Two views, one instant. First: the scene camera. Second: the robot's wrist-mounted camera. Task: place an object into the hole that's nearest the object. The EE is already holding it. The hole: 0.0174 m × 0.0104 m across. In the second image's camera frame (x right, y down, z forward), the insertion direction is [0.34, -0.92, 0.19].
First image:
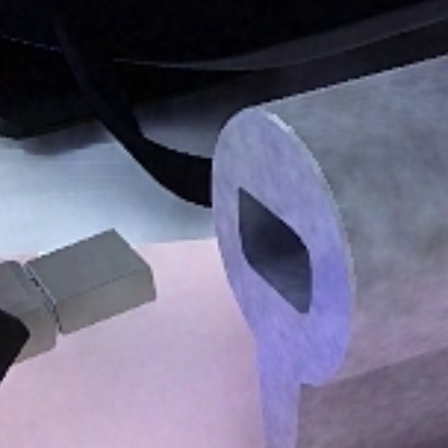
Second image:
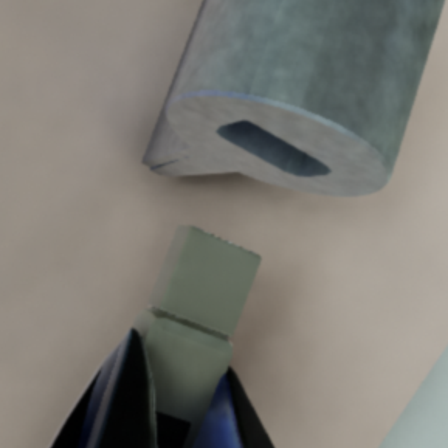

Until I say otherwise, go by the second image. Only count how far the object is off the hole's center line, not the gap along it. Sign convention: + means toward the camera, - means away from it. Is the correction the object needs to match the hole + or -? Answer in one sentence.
The correction is -.
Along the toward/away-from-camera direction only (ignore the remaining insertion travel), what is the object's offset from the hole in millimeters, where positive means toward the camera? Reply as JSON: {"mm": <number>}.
{"mm": 3}
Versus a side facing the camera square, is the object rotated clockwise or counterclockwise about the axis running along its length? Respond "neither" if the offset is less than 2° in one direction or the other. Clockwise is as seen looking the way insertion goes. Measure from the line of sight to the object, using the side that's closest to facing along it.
Clockwise
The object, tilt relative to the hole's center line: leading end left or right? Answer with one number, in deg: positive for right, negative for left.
2
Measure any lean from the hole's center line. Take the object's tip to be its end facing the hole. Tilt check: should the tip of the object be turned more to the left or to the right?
left
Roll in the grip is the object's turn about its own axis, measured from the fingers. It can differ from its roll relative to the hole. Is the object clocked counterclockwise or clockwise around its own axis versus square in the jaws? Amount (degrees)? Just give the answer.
Clockwise, 1°
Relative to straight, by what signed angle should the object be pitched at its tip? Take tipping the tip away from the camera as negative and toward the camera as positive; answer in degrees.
-5°
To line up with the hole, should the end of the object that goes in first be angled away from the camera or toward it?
away
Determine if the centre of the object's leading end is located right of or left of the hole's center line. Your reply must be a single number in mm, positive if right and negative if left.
-3
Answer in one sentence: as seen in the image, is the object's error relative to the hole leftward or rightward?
Its error is leftward.
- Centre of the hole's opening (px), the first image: (272, 251)
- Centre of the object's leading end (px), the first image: (135, 261)
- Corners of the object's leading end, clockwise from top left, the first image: (113, 226), (152, 266), (159, 300), (121, 258)
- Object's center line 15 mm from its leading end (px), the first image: (17, 307)
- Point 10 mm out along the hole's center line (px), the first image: (195, 274)
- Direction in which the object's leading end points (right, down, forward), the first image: [0.92, -0.37, 0.14]
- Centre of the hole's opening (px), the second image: (273, 151)
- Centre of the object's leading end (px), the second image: (220, 239)
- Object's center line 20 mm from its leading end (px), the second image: (168, 377)
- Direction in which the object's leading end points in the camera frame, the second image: [0.36, -0.93, 0.10]
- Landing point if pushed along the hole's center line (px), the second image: (256, 137)
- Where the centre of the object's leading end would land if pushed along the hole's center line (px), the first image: (255, 227)
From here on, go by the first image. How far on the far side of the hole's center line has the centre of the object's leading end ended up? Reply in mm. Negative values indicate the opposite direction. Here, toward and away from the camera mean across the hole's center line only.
3
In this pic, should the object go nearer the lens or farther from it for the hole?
Nearer
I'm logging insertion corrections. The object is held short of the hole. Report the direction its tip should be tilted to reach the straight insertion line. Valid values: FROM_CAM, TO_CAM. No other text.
FROM_CAM
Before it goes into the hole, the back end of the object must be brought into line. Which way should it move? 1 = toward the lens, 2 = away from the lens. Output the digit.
1
